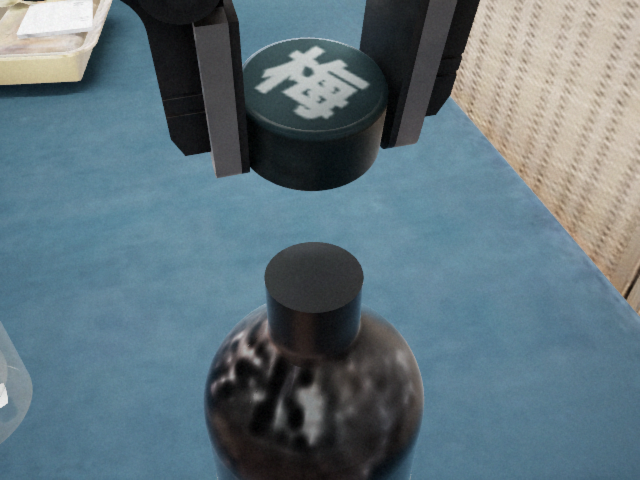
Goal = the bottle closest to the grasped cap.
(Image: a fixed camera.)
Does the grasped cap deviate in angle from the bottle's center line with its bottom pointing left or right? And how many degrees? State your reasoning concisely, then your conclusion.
Bottom at (309, 138)
10 mm back along its center line: (311, 101)
If it were straight, that would be at (308, 95)
The difference has a component of 2.1 px right
At about 5.03 px/mm, that's 2.1 / 5.03 = 0.4 mm
Its back end leans asin(0.4 / 10) = 2° that way, so its bottom points left
Final answer: Left, 2 degrees
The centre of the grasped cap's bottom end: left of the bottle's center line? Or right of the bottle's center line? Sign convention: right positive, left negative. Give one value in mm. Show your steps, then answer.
Bottom at (309, 138), bottle at (314, 275)
Gap along the axis ≈ 35.0 mm
Pushed straight on, it lands at (310, 258)
Its miss has a component of 3.6 px left
Scale that way ≈ 4.07 px/mm
Offset = 3.6 / 4.07 = 0.9 mm
Final answer: -0.9
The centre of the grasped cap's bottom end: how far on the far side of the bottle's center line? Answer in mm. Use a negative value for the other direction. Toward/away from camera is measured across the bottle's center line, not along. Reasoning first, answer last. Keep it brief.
Bottom at (309, 138), bottle at (314, 275)
Gap along the axis ≈ 35.0 mm
Pushed straight on, it lands at (310, 258)
Its miss has a component of 17.0 px away from the camera
Scale that way ≈ 2.86 px/mm
Offset = 17.0 / 2.86 = 5.9 mm
Final answer: +5.9
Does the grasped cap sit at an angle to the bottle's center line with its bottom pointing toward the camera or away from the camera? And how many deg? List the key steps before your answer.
If it were straight, the grasped cap would be seen about 57° from end-on
It's seen about 46° from end-on
Its back end leans 57 - 46 = 11° toward the camera, so its bottom points away from the camera
Final answer: Away, 11 degrees
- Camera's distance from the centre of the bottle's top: 14.8 cm
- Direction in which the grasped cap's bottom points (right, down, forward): [-0.05, 0.59, 0.80]
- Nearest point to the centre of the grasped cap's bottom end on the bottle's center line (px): (313, 154)
